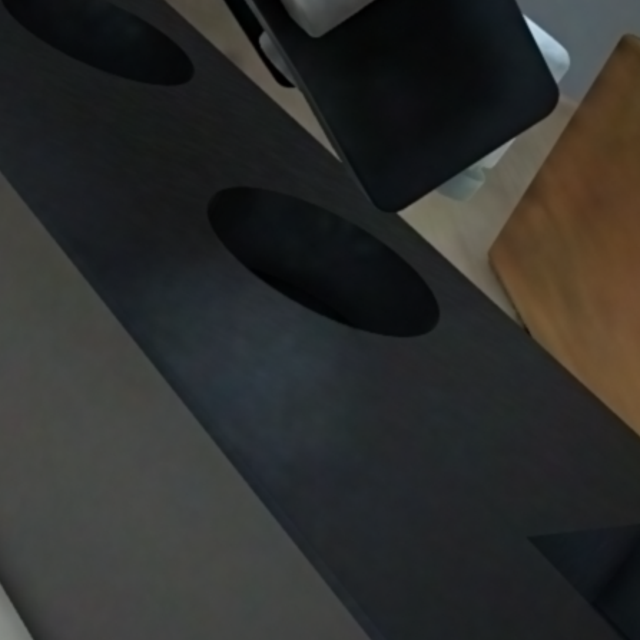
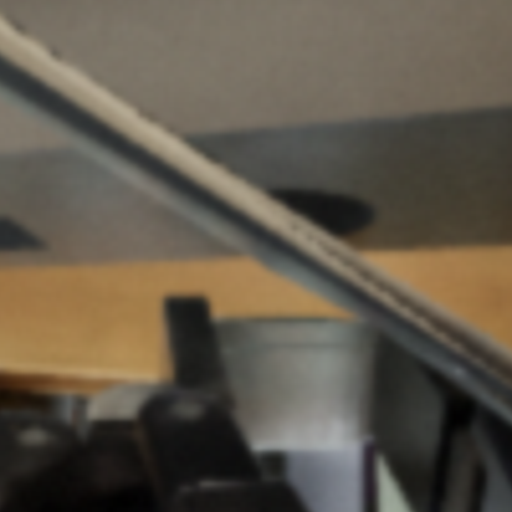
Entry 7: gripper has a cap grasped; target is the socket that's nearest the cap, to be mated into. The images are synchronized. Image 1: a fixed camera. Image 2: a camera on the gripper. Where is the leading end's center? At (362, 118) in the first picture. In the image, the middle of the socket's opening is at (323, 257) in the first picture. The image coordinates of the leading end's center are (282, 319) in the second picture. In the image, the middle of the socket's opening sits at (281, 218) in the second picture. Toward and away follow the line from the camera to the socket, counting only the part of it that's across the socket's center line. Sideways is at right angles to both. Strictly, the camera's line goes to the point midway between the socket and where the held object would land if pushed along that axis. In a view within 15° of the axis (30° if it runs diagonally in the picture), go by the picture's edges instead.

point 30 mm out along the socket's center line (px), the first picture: (444, 41)
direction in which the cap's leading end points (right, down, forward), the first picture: [-0.57, 0.75, 0.33]
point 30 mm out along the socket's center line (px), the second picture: (280, 392)
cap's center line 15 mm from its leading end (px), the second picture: (280, 411)
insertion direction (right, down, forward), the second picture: [0.05, -0.98, 0.20]
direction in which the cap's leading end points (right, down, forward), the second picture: [0.01, -1.00, -0.03]
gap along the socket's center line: 19 mm
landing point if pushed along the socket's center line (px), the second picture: (283, 210)
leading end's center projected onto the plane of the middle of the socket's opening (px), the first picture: (290, 250)

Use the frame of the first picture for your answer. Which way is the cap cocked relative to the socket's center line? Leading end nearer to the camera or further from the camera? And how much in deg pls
nearer, 9°

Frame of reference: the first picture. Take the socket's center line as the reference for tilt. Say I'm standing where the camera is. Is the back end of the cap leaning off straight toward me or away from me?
Away

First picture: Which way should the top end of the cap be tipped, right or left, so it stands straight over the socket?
It should be tipped left.

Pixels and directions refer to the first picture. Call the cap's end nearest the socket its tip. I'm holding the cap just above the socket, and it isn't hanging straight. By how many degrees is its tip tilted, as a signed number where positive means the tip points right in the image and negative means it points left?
-10°

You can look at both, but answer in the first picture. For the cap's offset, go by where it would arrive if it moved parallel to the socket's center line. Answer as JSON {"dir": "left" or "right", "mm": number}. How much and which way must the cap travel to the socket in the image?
{"dir": "right", "mm": 4}

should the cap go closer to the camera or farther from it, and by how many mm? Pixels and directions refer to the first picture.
farther from the camera, 3 mm
